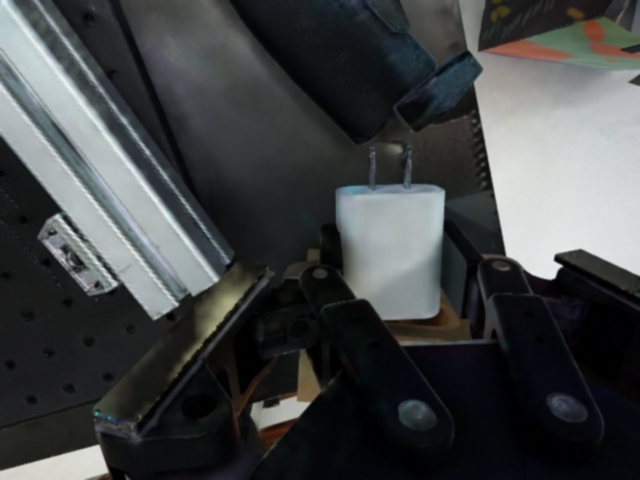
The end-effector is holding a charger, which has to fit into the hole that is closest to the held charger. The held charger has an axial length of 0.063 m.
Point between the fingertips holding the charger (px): (384, 241)
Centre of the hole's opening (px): (399, 309)
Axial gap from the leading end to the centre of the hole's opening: 5 mm
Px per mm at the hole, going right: 2.4
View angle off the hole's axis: 65°
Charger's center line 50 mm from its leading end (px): (388, 181)
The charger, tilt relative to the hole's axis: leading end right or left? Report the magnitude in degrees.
Right, 8°
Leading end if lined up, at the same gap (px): (401, 299)
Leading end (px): (387, 307)
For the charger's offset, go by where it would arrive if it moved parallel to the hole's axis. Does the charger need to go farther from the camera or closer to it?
Farther from the camera, by 11 mm.
